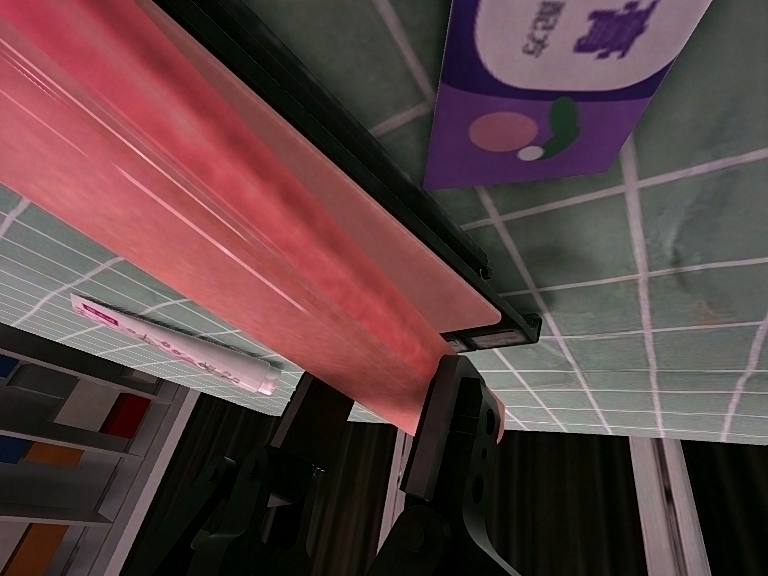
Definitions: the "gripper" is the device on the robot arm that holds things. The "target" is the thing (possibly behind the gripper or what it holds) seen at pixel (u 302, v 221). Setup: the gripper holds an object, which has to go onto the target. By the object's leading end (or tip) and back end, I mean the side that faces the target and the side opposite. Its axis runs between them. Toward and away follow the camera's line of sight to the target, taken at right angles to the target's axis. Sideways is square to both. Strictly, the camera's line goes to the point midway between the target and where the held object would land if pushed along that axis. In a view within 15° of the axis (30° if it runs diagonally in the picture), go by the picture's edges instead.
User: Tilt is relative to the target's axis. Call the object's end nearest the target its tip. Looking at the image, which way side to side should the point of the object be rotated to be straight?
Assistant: Left
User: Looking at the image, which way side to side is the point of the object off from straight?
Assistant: Right
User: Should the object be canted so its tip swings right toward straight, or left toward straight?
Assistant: Left
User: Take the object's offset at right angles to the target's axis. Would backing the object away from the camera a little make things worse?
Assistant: No
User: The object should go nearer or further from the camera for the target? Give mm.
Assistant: Further, 11 mm.
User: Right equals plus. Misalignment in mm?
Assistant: 9 mm
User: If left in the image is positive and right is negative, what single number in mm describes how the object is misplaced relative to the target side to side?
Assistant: -9 mm
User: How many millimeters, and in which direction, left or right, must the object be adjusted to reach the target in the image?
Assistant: 9 mm, left
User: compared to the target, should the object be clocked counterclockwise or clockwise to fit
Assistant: counterclockwise
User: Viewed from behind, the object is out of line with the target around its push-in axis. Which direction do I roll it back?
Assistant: Counterclockwise
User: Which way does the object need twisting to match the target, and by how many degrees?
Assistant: Counterclockwise, 10°
